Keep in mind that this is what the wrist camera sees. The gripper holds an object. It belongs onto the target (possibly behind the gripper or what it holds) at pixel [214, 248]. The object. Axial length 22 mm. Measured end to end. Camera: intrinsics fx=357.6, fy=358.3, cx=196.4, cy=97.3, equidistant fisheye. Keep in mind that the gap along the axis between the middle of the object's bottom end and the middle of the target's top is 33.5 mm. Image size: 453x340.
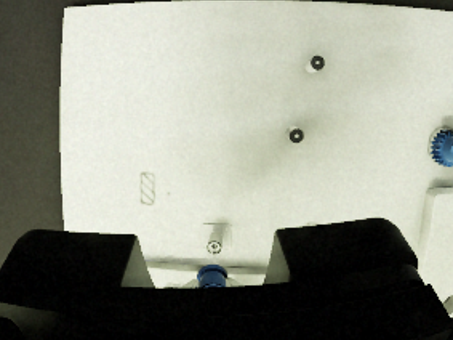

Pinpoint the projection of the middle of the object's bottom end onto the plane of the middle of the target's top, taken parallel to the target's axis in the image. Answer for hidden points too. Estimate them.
[218, 248]

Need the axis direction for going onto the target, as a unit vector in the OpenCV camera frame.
[0.13, 0.01, 0.99]

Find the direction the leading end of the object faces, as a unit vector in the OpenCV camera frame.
[0.02, -0.13, 0.99]

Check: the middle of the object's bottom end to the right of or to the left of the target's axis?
Right

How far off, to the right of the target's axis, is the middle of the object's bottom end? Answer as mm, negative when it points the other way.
2

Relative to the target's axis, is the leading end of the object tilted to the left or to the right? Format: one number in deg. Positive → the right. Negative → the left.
-7.8

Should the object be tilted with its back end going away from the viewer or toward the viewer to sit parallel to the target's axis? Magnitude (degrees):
Can't tell exactly from this view: somewhere between 24.0° toward and 5.0° away. I'd look again from closer, or from another side.
